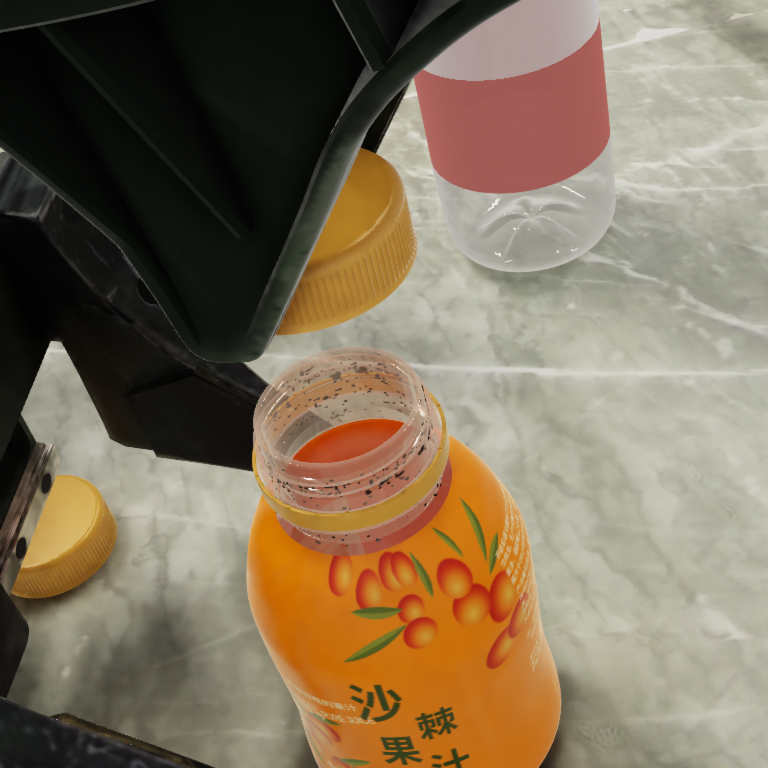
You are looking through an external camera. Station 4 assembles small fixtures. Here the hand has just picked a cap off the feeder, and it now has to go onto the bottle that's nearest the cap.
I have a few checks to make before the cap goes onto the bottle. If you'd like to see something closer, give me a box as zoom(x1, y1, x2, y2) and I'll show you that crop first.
zoom(100, 110, 500, 510)
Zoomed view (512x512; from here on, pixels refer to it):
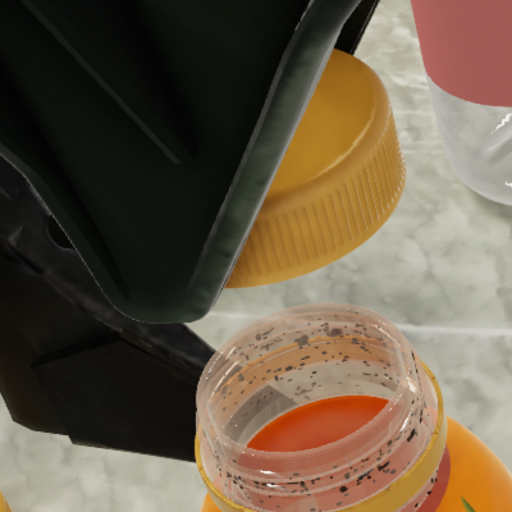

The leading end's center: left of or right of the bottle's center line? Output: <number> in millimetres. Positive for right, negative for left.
2.8

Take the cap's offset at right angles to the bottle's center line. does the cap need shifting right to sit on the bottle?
no
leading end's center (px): (265, 194)
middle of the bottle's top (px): (302, 376)
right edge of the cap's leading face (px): (402, 153)
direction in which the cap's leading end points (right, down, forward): [0.19, 0.72, 0.66]
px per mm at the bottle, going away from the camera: 4.4
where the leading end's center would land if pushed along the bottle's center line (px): (319, 367)
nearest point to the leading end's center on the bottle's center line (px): (247, 203)
